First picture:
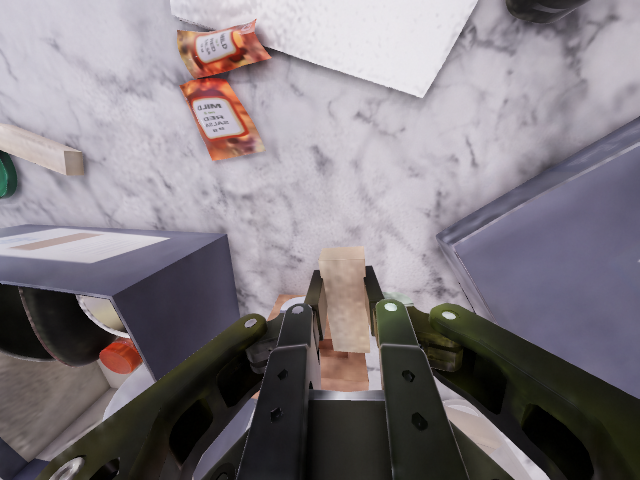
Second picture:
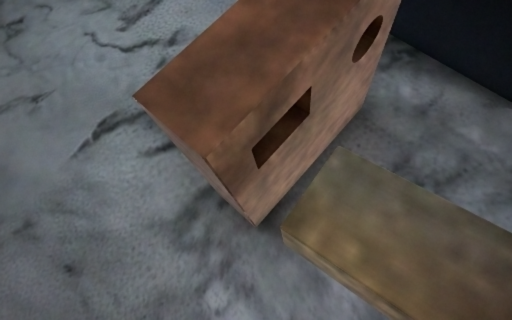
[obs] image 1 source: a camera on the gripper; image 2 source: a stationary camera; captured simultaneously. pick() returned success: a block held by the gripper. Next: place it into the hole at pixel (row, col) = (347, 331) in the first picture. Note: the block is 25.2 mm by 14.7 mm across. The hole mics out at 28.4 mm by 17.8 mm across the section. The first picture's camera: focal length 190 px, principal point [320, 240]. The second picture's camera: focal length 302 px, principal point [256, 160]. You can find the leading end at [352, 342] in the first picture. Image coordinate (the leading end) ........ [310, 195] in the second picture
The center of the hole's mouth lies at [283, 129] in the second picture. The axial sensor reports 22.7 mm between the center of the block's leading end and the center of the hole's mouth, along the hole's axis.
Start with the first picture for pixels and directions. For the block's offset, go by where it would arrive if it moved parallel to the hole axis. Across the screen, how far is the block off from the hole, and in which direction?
15.7 mm to the right

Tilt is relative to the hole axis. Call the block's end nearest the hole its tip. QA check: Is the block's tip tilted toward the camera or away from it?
The tip is tilted 5.5° away from the camera.

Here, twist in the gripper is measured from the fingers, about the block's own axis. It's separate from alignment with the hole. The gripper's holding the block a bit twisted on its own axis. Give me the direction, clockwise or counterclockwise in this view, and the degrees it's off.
Clockwise, 5.2°

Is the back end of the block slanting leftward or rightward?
It slants leftward.

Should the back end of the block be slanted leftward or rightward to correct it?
It should be slanted rightward.

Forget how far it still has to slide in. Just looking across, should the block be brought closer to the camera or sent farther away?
farther away

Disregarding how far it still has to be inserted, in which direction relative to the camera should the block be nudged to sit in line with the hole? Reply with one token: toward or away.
away

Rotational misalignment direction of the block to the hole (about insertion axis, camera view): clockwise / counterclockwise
clockwise

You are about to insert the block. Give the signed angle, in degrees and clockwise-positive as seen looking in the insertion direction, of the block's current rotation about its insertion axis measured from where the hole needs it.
+5.3°
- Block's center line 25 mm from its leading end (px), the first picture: [349, 317]
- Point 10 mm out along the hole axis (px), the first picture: [331, 338]
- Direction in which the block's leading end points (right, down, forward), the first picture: [0.15, 0.90, 0.41]
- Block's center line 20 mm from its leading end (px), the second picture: [385, 241]
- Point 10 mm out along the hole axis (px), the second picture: [307, 147]
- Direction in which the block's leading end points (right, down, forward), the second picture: [-0.79, -0.47, 0.40]
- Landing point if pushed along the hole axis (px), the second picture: [245, 144]
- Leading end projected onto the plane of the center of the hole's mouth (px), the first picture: [351, 365]
